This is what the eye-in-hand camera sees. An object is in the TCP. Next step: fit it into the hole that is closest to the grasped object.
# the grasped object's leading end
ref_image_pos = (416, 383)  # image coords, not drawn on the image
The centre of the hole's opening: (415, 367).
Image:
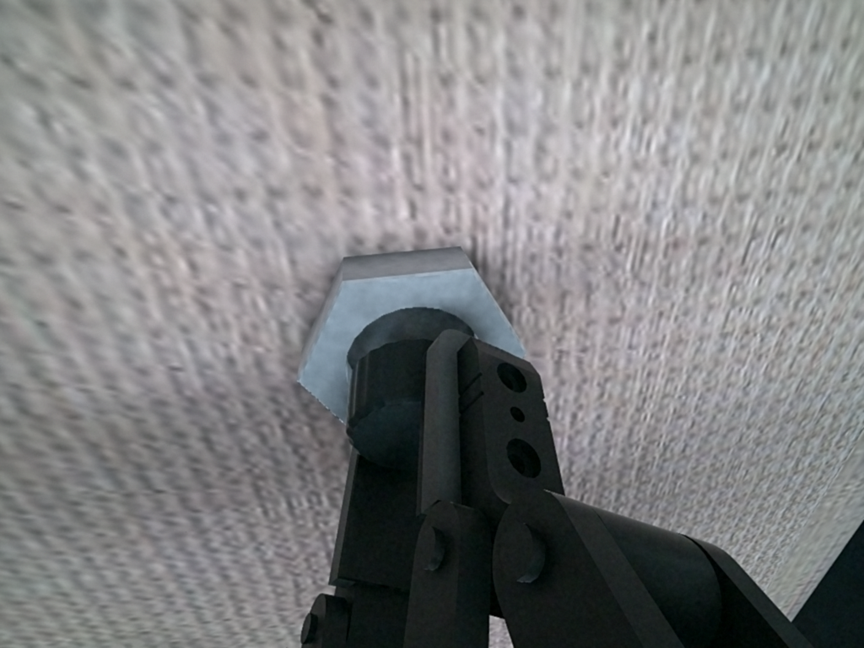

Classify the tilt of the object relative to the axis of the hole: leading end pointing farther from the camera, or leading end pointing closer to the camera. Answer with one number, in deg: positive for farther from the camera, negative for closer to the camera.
-13

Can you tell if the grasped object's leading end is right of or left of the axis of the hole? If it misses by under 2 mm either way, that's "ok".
ok

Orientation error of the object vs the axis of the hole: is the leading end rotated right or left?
Right

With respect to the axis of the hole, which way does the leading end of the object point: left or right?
Right
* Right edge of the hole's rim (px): (482, 353)
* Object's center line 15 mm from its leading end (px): (417, 438)
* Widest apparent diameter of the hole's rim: 138 px
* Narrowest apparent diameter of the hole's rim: 111 px
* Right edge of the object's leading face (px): (482, 377)
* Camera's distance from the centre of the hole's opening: 11.5 cm
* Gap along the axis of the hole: 6.3 mm
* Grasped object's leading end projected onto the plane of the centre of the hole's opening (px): (413, 368)
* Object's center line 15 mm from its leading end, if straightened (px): (424, 427)
